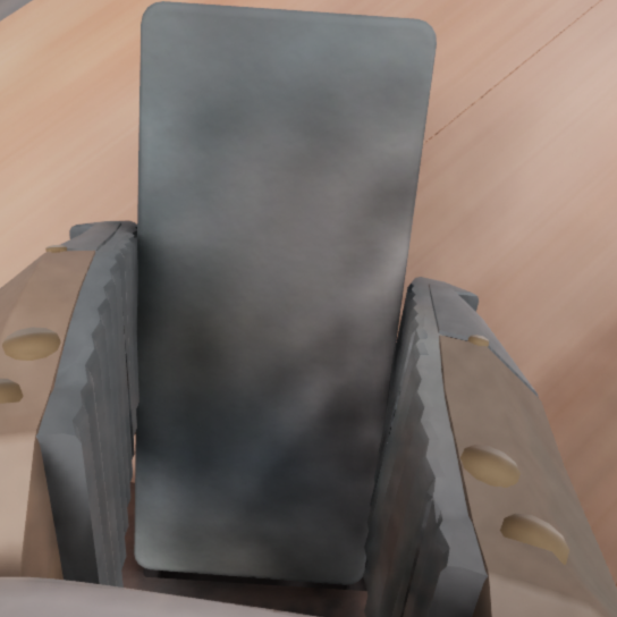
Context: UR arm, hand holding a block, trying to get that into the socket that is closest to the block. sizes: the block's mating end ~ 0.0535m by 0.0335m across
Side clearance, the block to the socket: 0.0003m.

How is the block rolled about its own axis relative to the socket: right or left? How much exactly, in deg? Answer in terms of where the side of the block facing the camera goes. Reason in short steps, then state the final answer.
Across its leading end, its midline runs from [149, 526] to [352, 542]
Matched to the socket, that would run from [149, 527] to [352, 540]
So it's rolled about 1° left
Final answer: left, 1 degree
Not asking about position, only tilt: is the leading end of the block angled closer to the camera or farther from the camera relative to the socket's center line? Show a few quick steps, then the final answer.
Leading end at [250, 534]
50 mm back along its center line: [265, 352]
If it were straight, that would be at [264, 345]
The difference has a component of 5.9 px closer to the camera
At about 1.34 px/mm, that's 5.9 / 1.34 = 4.4 mm
Its back end leans asin(4.4 / 50) = 5° that way, so its leading end points farther from the camera
Final answer: farther
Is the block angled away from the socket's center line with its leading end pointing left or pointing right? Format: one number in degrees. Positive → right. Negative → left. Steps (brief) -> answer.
Leading end at [250, 534]
50 mm back along its center line: [265, 352]
If it were straight, that would be at [264, 345]
The difference has a component of 0.9 px right
At about 4.29 px/mm, that's 0.9 / 4.29 = 0.2 mm
Its back end leans asin(0.2 / 50) = 0° that way
Final answer: 0
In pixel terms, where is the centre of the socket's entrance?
[259, 541]
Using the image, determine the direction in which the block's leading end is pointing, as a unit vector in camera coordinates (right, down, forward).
[-0.07, 0.95, 0.31]
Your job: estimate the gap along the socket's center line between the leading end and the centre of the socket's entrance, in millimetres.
2.2 mm
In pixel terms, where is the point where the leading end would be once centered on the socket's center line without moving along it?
[259, 533]
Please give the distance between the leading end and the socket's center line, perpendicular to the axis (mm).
2.3 mm
